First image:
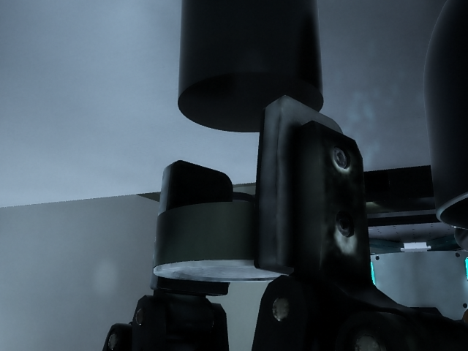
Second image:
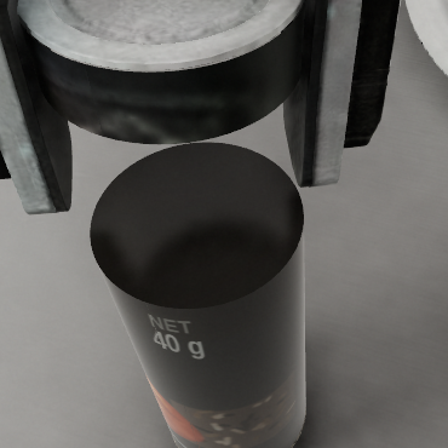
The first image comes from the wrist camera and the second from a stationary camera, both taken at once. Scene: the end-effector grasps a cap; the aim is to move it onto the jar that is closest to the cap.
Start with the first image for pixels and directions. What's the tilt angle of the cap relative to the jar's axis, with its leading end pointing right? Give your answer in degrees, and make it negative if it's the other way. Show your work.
Leading end at (238, 222)
10 mm back along its center line: (238, 263)
If it were straight, that would be at (238, 263)
The difference has a component of 0.2 px left
At about 4.1 px/mm, that's 0.2 / 4.1 = 0.0 mm
Its tail end leans asin(0.0 / 10) = 0° that way
Answer: 0

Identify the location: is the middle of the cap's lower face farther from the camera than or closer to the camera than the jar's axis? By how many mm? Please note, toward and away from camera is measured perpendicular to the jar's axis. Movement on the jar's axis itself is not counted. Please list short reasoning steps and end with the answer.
The first image: leading end at (238, 222), jar at (250, 107)
The second image: leading end at (172, 56), jar at (197, 217)
Let g be the gap along the axis, d the offset away from the first image's camera, and s the offset to the right in the first image
s ≈ -3.3 mm
In the first image it looks 28.6 mm out along the axis: 0.91 g + 0.4 d + 0.01 s = 28.6
In the second image it looks 1.4 mm across the axis (right is positive): -0.82 d + 0.57 s = 1.4
Solving: g = 33.2 mm, d = -4.0 mm
Answer: Closer, 4.0 mm

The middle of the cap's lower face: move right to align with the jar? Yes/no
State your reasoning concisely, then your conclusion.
Leading end at (238, 222), jar at (250, 107)
Gap along the axis ≈ 33.0 mm
Pushed straight on, it lands at (238, 101)
Its miss has a component of 12.1 px left
Scale that way ≈ 3.63 px/mm
Offset = 12.1 / 3.63 = 3.3 mm
Answer: Yes

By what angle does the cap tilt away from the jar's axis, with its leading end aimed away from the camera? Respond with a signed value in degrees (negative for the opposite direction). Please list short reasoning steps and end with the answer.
If it were straight, the cap would be seen about 82° from end-on
It's seen about 78° from end-on
Its tail end leans 82 - 78 = 4° closer to the camera, so its leading end points farther from the camera
Answer: 4
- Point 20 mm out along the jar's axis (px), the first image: (250, 176)
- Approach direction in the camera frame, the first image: [0.00, -0.97, 0.25]
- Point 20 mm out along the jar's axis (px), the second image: (181, 141)
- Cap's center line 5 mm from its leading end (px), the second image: (168, 27)
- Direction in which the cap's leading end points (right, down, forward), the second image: [-0.01, 0.62, 0.78]
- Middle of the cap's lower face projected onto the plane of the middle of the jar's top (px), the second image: (200, 197)

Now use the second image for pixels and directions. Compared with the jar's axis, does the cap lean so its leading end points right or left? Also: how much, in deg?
Left, 3°

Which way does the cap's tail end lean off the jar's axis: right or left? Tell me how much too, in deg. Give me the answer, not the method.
Right, 3°

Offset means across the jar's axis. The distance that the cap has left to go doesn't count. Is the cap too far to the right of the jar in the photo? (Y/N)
Y
